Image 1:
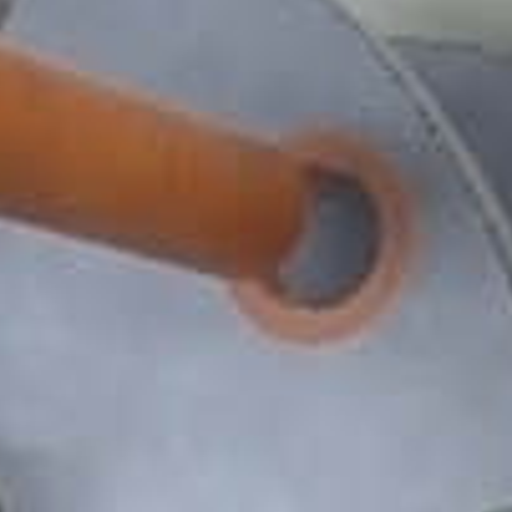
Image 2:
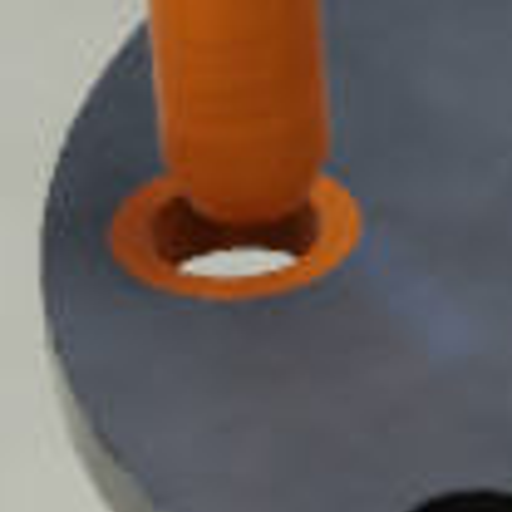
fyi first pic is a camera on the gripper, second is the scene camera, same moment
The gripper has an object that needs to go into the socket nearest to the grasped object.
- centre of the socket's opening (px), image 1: (313, 237)
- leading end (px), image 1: (261, 215)
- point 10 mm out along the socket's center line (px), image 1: (261, 222)
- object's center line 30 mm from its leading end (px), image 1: (90, 159)
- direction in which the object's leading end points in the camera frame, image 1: [0.48, 0.23, 0.85]
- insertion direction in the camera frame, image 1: [0.48, 0.22, 0.85]
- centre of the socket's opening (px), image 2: (235, 228)
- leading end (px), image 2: (250, 191)
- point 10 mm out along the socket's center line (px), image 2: (226, 109)
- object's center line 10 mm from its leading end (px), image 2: (239, 71)
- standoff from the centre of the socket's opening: 5 mm
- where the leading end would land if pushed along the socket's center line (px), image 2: (254, 247)
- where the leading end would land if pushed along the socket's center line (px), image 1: (286, 222)
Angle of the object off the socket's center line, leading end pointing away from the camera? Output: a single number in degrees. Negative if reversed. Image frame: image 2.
0
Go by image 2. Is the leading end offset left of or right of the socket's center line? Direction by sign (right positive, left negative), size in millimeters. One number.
1
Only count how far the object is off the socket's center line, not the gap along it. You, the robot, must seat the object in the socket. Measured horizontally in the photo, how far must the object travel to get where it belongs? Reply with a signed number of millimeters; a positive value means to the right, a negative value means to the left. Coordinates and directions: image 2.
-1 mm
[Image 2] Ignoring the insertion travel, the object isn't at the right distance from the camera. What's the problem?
It's too close to the camera.
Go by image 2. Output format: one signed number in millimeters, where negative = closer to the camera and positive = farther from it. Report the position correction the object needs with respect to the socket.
3
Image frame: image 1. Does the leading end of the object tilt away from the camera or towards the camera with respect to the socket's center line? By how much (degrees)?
0 degrees
